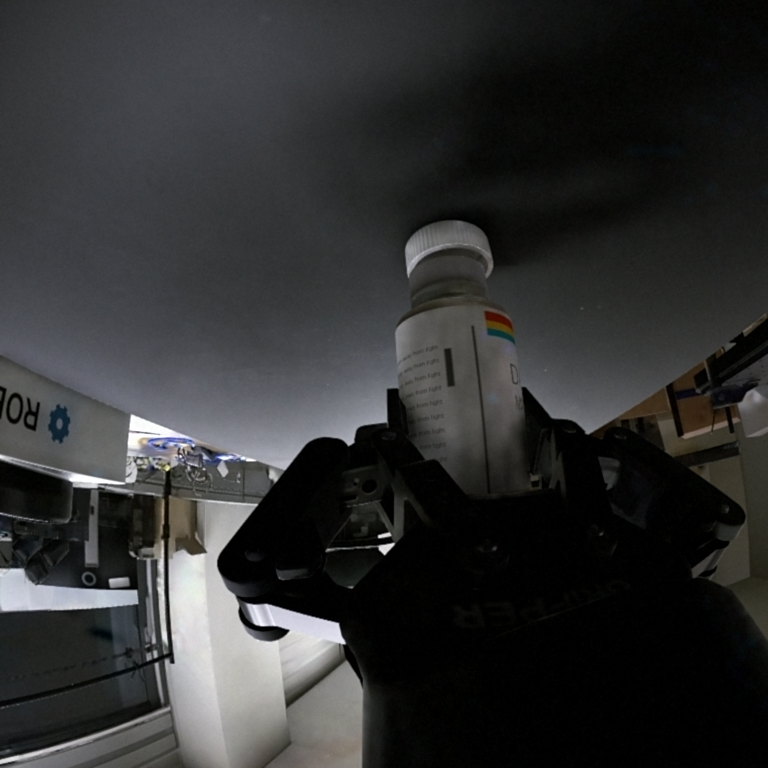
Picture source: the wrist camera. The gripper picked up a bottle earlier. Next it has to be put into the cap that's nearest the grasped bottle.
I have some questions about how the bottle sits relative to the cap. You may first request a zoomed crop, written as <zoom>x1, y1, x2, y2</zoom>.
<zoom>310, 210, 650, 550</zoom>
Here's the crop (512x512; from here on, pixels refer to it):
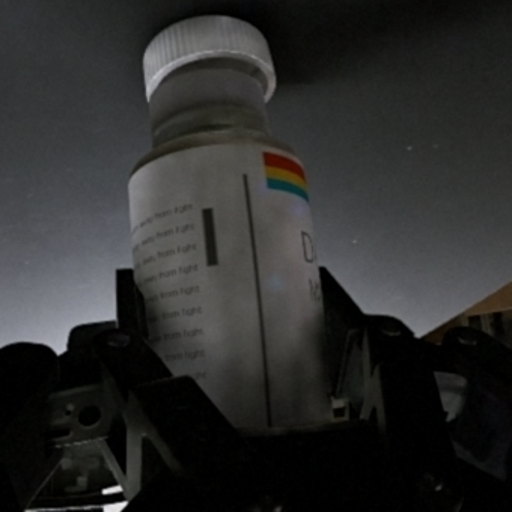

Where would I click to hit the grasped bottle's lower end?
(206, 99)

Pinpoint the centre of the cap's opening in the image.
(211, 92)

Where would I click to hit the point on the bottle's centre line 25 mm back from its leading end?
(215, 175)

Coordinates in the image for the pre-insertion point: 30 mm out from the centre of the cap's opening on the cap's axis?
(225, 179)

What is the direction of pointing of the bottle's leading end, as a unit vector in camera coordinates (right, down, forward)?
[-0.05, -0.97, 0.25]

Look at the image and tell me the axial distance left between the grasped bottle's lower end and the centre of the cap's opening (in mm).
3

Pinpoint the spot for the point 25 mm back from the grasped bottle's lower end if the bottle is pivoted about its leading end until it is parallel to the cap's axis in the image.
(217, 172)

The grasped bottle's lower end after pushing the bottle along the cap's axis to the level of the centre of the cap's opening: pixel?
(205, 92)

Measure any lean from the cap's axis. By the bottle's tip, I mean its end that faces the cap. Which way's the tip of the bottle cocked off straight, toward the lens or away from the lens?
Toward

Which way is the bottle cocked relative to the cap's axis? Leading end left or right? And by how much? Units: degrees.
1 deg right

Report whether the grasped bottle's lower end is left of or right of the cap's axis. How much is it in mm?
2 mm left

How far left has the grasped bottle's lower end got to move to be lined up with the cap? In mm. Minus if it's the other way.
-2
